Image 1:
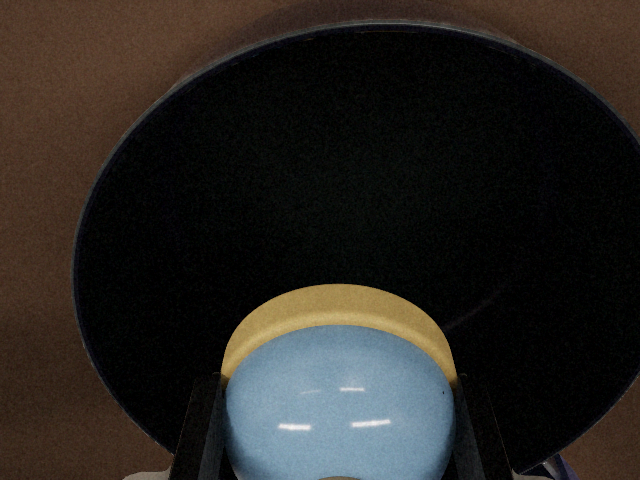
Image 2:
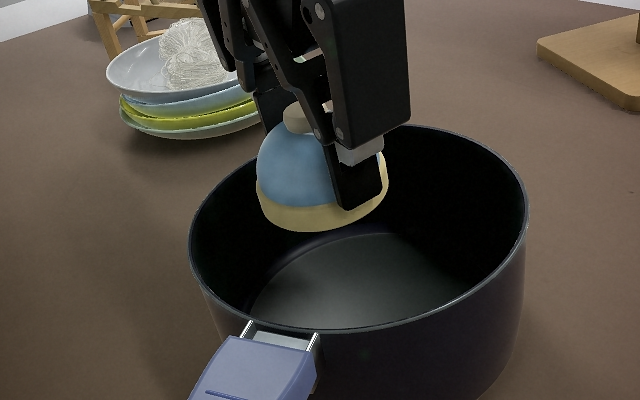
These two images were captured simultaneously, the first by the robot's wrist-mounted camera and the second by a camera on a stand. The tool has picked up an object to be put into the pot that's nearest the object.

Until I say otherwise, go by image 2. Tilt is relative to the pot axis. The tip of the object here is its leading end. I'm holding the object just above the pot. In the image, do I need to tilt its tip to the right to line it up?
No
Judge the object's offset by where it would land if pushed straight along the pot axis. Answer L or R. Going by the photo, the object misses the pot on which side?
L
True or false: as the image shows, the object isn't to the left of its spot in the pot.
False
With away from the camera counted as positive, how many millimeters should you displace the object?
-4.2 mm
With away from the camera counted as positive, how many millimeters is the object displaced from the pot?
4.2 mm
